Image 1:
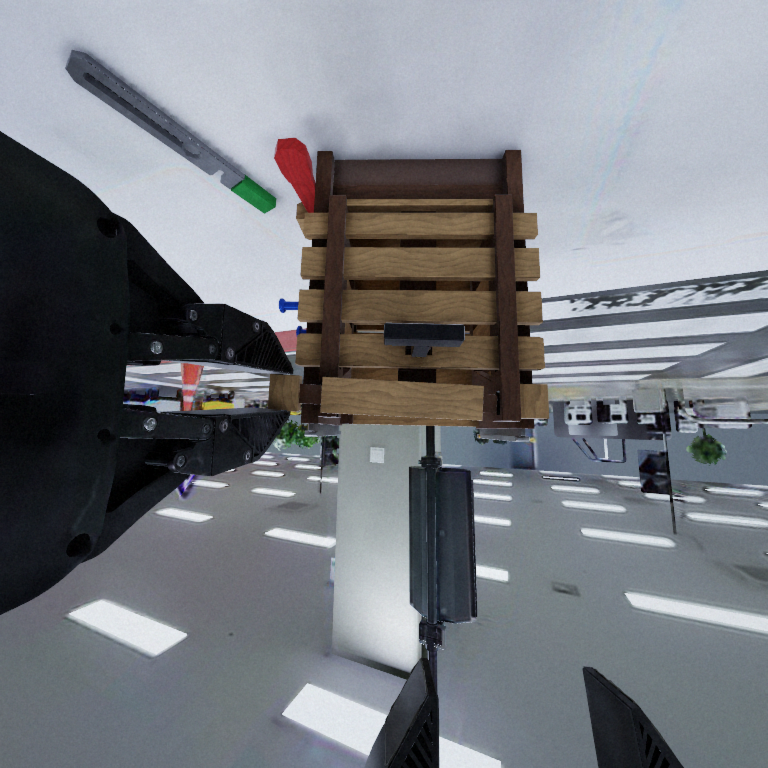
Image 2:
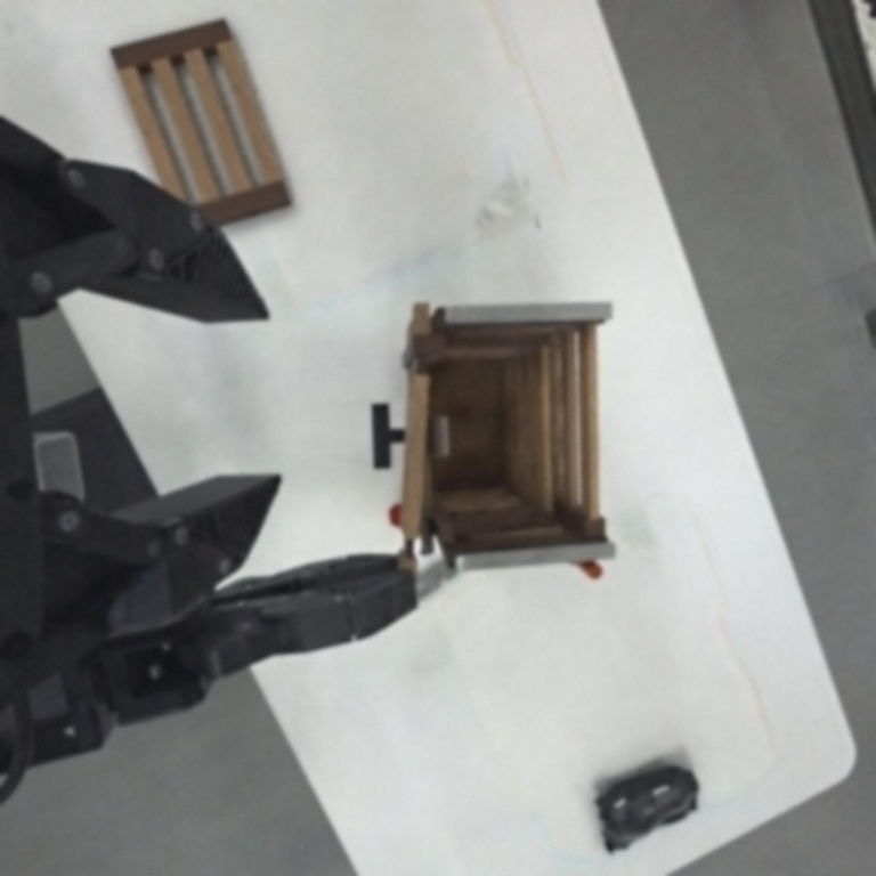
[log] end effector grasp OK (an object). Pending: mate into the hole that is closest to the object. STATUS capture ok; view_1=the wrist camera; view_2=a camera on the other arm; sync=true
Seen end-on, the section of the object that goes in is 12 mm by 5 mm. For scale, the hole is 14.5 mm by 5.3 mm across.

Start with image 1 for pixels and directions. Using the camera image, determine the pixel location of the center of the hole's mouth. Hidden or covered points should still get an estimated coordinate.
(498, 402)
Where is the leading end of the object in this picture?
(496, 403)
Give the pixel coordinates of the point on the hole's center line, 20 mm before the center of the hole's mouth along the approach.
(467, 402)
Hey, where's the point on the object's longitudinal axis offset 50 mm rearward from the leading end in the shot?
(419, 399)
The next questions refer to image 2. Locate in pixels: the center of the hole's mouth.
(422, 355)
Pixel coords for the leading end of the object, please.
(419, 359)
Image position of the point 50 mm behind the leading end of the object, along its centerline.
(414, 439)
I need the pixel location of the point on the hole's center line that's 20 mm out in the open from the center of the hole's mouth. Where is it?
(424, 387)
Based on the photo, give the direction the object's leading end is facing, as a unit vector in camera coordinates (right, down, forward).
[0.06, -0.99, -0.10]
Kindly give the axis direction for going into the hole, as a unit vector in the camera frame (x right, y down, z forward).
[-0.05, -0.99, -0.09]
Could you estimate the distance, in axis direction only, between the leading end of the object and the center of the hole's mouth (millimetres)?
2.1 mm
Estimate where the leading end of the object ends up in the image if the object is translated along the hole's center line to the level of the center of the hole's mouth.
(419, 355)
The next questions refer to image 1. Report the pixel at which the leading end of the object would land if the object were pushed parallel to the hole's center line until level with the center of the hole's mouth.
(499, 403)
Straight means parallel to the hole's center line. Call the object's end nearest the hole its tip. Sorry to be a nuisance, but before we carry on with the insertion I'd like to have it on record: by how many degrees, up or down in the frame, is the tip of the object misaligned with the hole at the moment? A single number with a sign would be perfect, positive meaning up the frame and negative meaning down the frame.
-2°
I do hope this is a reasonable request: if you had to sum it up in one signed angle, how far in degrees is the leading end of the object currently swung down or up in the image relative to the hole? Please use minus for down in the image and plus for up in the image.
-2°
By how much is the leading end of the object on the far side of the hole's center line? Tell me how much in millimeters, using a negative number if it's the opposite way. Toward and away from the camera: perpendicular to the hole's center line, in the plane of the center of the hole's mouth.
-2.5
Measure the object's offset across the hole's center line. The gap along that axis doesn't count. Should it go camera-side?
No.
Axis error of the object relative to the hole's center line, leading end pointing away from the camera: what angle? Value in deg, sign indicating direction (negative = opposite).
6
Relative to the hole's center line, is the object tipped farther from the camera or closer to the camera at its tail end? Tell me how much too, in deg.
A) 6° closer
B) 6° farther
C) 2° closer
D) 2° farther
A
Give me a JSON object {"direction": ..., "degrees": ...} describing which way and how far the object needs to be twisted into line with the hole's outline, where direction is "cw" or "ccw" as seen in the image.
{"direction": "ccw", "degrees": 6}
